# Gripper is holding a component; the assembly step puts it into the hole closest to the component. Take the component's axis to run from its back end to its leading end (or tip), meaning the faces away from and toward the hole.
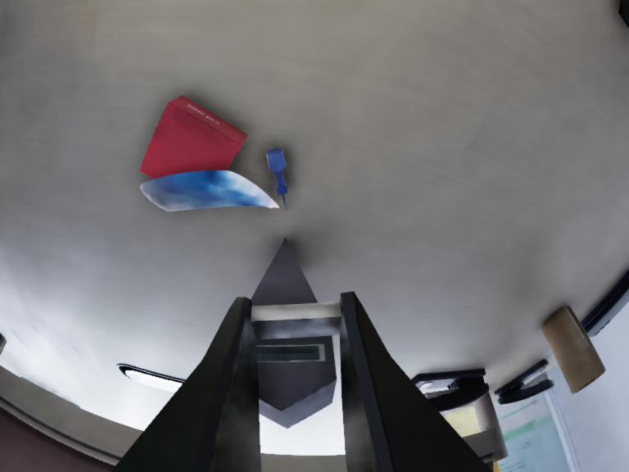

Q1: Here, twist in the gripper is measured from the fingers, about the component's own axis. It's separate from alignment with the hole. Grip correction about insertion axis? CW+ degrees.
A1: +3°

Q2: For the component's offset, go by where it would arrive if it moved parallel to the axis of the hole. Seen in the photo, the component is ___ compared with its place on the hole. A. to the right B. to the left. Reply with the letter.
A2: A

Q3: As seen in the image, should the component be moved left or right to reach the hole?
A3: Left

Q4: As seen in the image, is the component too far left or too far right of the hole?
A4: Too far right

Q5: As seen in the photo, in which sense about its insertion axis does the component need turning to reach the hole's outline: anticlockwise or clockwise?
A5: clockwise

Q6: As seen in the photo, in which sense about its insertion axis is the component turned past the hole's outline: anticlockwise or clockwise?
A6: anticlockwise

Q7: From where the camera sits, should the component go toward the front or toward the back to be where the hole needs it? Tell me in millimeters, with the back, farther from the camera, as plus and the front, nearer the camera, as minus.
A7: +3.2 mm

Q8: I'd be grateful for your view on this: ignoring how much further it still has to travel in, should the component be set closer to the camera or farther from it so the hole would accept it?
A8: farther

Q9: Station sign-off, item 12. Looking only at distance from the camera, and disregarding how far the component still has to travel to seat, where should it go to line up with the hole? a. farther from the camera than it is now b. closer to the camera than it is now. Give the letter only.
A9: a
